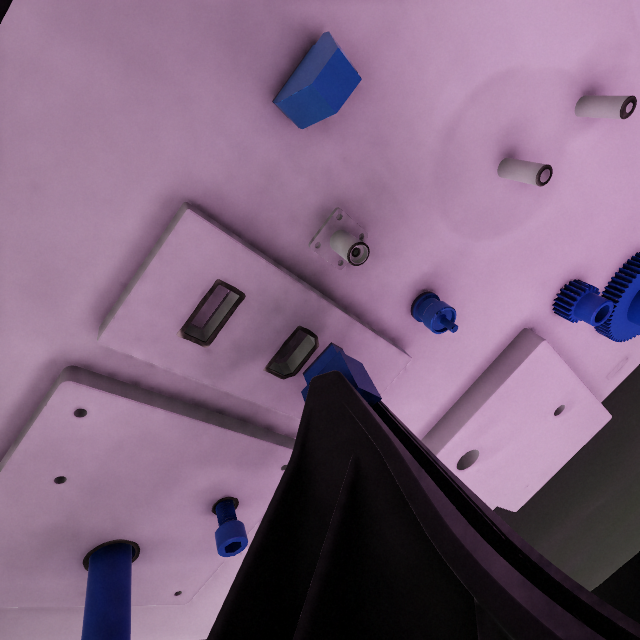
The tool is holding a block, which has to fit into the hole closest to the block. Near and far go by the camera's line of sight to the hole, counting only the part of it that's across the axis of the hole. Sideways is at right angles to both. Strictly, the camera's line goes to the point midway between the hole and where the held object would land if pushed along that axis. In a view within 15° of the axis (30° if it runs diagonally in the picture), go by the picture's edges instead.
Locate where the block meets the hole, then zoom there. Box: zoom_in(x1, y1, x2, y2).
zoom_in(250, 290, 410, 450)
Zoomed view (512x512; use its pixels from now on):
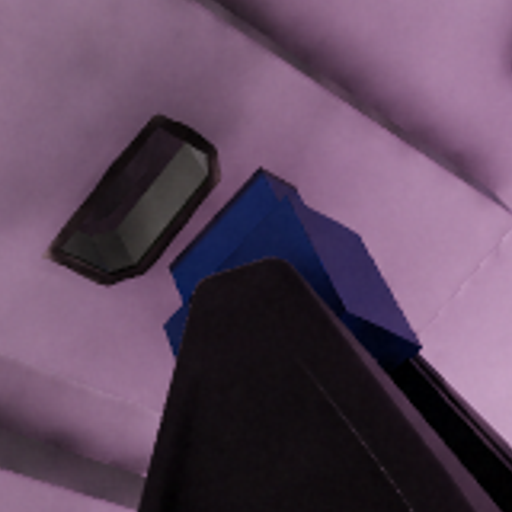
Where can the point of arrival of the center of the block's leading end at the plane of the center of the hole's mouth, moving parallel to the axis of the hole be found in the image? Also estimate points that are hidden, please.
(207,186)
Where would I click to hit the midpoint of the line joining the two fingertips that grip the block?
(285,291)
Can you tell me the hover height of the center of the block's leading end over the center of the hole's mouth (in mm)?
9 mm
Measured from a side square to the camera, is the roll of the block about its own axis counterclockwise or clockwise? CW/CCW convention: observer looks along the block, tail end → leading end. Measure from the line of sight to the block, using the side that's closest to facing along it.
counterclockwise
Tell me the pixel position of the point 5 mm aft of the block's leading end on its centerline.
(250,257)
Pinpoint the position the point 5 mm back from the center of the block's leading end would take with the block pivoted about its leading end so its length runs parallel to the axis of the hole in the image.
(254,253)
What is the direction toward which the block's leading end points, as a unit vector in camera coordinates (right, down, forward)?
[-0.29, -0.57, 0.77]
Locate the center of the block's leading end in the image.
(237,229)
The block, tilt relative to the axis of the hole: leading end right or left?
right
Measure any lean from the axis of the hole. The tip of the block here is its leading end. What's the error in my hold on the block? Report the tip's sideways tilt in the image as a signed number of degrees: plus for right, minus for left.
7°
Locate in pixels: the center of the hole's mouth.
(141,206)
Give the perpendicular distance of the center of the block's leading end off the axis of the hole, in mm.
9 mm
